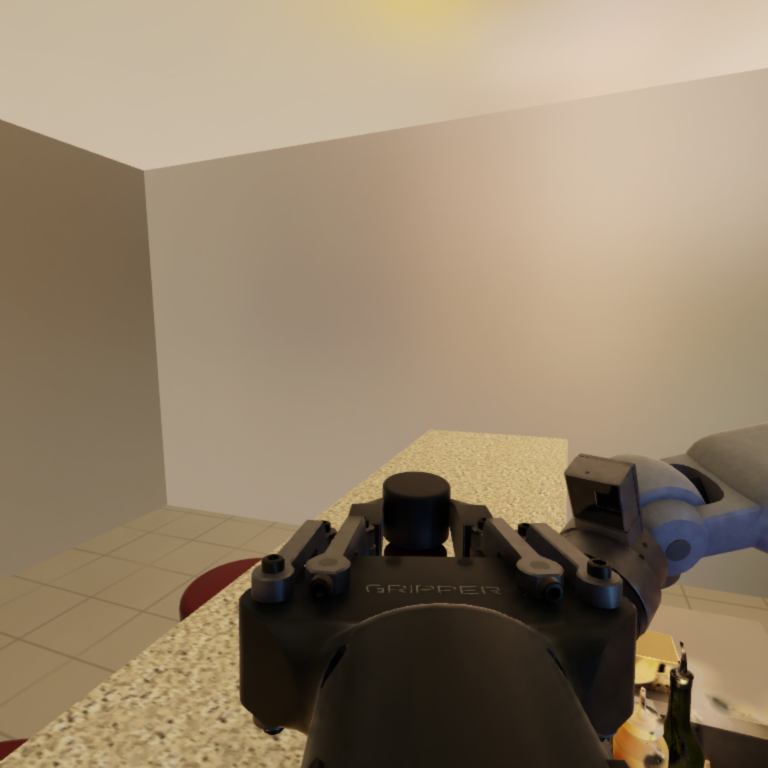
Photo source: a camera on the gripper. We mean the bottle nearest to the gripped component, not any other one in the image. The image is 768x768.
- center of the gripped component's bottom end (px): [415, 531]
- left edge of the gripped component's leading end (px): [382, 530]
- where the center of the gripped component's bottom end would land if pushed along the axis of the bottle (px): [415, 537]
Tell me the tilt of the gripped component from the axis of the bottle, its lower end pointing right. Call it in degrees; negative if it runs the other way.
-1.4
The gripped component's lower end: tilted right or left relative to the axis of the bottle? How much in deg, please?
1.4° left
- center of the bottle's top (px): [415, 550]
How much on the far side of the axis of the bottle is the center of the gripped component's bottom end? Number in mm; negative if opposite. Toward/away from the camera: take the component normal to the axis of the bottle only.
12.1
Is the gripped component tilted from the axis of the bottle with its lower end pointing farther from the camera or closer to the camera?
farther
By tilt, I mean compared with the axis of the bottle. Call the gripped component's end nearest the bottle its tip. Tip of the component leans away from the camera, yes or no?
Yes
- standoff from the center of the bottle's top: 3.0 mm
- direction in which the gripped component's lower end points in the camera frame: [-0.01, 0.98, 0.20]
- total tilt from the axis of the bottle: 4.9°
